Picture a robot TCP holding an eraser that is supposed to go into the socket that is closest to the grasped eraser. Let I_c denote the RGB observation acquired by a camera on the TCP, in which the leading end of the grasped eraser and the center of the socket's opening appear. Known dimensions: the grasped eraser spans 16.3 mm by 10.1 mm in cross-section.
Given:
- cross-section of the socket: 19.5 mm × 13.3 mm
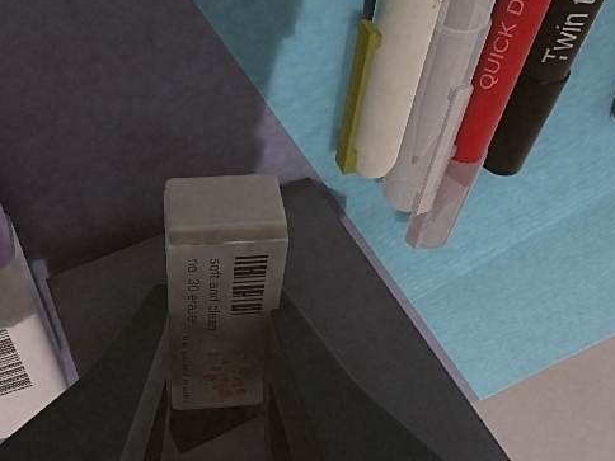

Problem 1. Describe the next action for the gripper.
Tilt the eraser's rear end 5° closer to the camera, pivoting on its leading end. Roll it 20° counterclockwise, as seen from its rear end. Move the eraser 1.6 mm closer to the camera. Then slide it straight in.
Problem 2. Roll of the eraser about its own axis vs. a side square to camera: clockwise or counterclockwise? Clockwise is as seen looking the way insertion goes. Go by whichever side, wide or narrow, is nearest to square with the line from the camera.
counterclockwise
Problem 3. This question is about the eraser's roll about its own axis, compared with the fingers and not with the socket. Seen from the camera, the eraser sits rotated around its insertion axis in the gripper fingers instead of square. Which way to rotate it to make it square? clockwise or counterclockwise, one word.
clockwise
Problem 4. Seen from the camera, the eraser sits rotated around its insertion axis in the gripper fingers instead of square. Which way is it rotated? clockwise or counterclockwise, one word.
counterclockwise
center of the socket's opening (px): [214, 395]
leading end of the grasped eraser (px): [215, 383]
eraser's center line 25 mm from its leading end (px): [219, 307]
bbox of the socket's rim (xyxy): [150, 341, 279, 455]
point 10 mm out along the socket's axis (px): [214, 373]
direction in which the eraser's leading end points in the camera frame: [-0.01, 0.76, 0.65]
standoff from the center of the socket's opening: 1.5 mm
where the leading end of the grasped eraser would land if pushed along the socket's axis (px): [215, 386]
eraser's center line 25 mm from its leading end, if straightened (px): [217, 320]
